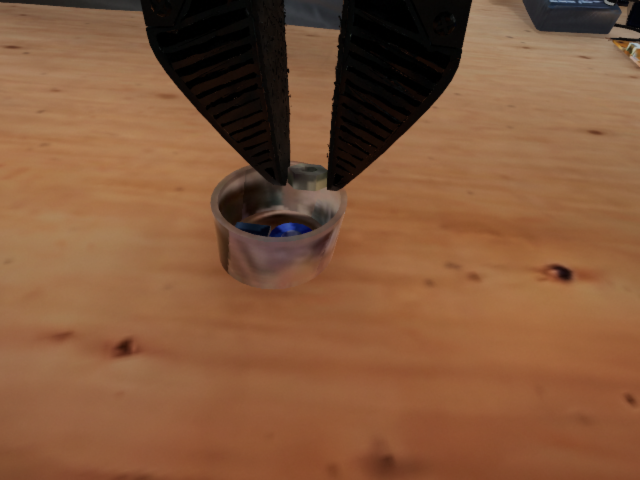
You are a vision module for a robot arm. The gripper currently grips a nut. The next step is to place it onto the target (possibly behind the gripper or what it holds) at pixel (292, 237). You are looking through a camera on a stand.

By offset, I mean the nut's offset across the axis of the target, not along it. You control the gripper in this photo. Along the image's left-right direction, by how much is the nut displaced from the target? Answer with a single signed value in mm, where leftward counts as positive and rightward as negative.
-4.3 mm
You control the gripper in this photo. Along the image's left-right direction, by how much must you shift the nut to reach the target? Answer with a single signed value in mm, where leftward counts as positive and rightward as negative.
+4.3 mm
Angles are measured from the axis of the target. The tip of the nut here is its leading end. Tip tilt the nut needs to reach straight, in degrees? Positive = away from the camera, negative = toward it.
+16°
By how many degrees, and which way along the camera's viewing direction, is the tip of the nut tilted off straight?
16° toward the camera
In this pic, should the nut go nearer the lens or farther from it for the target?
Nearer
